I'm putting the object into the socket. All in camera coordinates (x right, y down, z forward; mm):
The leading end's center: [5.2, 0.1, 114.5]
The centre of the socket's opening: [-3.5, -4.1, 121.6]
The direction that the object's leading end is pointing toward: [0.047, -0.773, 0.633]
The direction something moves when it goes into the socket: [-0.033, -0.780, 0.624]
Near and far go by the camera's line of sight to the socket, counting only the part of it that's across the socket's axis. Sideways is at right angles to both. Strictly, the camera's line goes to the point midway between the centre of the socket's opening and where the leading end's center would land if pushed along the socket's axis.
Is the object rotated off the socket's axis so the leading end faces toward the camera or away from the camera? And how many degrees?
Away, 1°

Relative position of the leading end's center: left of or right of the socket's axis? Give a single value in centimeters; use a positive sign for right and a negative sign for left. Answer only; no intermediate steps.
0.85

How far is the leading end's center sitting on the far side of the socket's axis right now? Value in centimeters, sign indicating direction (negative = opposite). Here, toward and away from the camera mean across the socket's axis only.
-0.26

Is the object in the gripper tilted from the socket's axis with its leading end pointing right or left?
Right
